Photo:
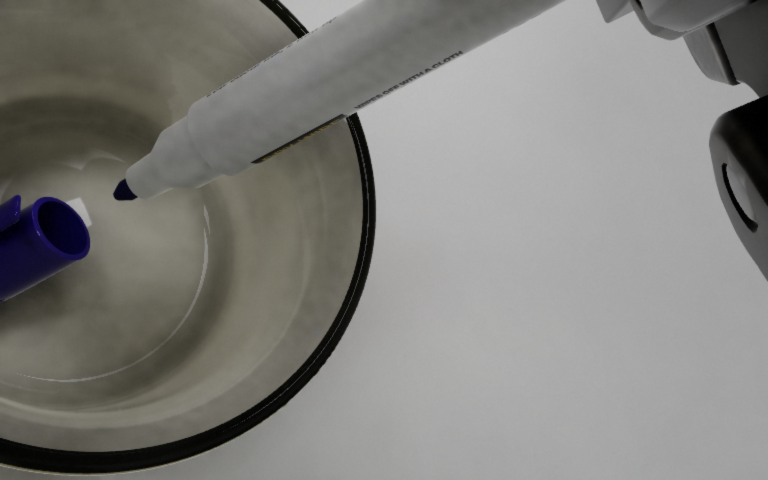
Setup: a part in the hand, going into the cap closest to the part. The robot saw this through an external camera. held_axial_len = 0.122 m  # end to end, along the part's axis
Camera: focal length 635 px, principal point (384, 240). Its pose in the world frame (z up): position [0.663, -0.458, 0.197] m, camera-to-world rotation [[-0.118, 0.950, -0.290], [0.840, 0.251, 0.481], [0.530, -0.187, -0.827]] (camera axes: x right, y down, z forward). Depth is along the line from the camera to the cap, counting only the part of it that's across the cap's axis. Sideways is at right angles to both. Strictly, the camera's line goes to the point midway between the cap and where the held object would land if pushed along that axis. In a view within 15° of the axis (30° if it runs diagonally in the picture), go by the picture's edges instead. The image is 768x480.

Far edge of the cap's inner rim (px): (78, 218)
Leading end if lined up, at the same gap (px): (132, 187)
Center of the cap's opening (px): (63, 227)

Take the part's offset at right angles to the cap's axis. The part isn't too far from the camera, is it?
No, it isn't.
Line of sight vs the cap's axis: 54.3°

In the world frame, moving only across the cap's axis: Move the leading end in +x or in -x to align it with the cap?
-x
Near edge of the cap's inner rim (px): (46, 237)

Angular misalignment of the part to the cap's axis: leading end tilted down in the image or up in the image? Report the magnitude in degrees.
Up, 0.5°

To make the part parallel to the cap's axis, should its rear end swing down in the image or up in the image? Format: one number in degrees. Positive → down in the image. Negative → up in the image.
-0.5
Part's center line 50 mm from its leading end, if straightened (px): (325, 73)

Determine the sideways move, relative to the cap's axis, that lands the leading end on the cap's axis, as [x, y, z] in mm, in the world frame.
[-4.7, 3.3, -5.3]

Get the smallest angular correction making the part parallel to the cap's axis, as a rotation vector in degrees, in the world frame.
[-8, -9, 2]
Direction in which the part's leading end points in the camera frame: [-0.84, 0.35, 0.42]
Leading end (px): (115, 196)

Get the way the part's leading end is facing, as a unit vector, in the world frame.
[0.31, -0.42, -0.86]

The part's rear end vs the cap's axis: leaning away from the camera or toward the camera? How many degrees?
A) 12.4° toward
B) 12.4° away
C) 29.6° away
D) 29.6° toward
A

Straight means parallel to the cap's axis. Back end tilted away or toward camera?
toward
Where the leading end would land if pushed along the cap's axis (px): (42, 239)
